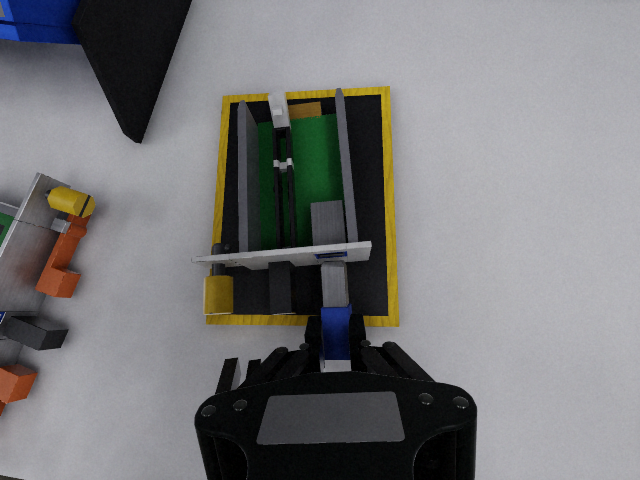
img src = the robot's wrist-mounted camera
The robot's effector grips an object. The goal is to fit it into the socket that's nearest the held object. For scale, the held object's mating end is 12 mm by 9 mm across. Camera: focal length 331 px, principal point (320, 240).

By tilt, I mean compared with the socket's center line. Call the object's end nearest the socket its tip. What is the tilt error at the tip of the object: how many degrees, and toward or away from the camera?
12.8° toward the camera
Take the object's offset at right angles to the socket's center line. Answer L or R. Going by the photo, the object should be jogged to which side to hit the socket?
L
